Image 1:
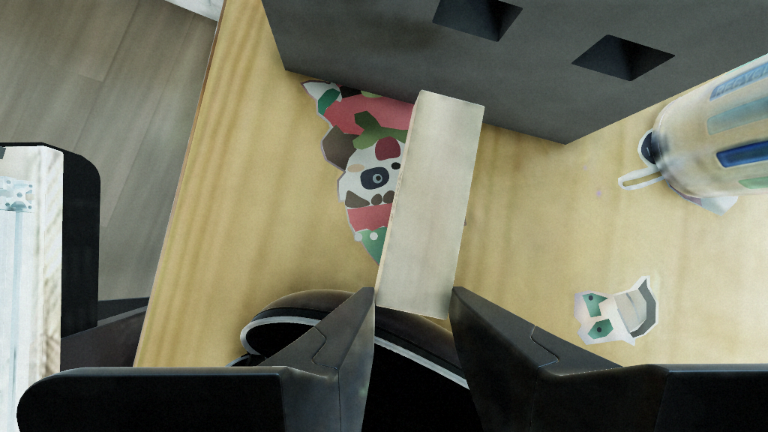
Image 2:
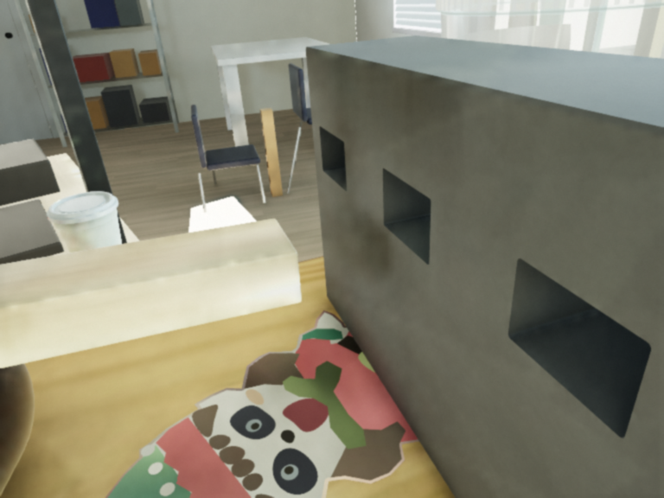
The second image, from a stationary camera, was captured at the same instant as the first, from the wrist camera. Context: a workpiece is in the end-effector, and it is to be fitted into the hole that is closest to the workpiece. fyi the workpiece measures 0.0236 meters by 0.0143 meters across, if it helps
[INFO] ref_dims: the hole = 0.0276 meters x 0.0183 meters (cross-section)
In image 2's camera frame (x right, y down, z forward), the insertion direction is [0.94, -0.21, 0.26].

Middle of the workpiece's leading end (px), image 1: [447, 106]
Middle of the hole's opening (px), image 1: [474, 15]
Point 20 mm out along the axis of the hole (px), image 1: [464, 66]
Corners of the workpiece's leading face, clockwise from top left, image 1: [420, 88], [485, 105], [470, 122], [412, 107]
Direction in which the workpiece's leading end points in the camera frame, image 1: [0.21, -0.97, 0.14]
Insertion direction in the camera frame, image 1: [0.21, -0.97, 0.11]
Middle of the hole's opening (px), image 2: [404, 213]
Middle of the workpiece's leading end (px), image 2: [288, 257]
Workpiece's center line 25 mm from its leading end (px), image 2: [190, 276]
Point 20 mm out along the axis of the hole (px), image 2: [335, 228]
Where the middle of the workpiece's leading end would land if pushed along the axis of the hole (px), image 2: [401, 232]
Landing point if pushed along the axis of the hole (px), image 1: [463, 26]

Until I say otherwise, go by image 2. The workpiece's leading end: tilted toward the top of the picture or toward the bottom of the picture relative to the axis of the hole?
Down

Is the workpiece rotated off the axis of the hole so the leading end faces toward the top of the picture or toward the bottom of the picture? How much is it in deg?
2 deg down

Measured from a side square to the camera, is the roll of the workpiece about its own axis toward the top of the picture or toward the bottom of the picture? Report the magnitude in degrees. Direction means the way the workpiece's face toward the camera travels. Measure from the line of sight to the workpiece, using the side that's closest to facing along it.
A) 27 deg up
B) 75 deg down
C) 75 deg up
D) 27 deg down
D

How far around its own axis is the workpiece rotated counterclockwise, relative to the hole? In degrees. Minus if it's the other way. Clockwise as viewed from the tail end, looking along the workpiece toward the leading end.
1

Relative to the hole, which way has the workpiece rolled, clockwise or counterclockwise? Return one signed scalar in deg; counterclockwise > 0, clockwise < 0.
1

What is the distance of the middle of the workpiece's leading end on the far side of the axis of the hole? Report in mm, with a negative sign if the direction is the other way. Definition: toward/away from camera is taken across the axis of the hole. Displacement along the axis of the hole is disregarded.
5

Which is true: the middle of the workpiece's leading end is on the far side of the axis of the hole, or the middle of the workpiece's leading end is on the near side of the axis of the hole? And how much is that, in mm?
5 mm to the far side

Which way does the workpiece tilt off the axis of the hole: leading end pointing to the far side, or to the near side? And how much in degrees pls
1 deg to the far side

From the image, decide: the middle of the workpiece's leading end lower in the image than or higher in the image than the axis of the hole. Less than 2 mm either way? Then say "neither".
Lower

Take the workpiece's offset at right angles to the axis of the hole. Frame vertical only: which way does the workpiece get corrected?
Toward the top

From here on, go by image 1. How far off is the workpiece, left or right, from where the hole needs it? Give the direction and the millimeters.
3 mm left

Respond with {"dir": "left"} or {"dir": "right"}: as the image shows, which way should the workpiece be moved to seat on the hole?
{"dir": "right"}
